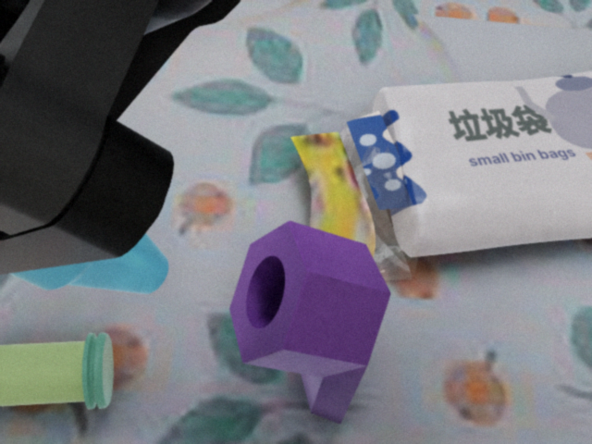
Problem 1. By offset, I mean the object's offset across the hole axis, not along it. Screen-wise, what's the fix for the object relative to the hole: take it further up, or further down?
Take it further up on the screen.
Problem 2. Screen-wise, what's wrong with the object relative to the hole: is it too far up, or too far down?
It's too far down on the screen.
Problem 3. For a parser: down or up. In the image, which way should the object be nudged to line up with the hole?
up
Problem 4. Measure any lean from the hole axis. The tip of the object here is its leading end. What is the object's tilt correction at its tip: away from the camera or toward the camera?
The tip needs 9° toward the camera.
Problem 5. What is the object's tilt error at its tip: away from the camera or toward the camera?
The tip is off by 9° away from the camera.
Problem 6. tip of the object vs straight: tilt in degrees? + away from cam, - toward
+9°
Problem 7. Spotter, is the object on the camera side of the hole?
Yes
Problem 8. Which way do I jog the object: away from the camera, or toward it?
away
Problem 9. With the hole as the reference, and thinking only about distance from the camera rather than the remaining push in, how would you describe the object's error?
Closer to the camera than the target
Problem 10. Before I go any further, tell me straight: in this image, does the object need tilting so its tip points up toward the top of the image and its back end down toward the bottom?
Yes
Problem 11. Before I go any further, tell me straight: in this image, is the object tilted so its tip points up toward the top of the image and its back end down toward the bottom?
No
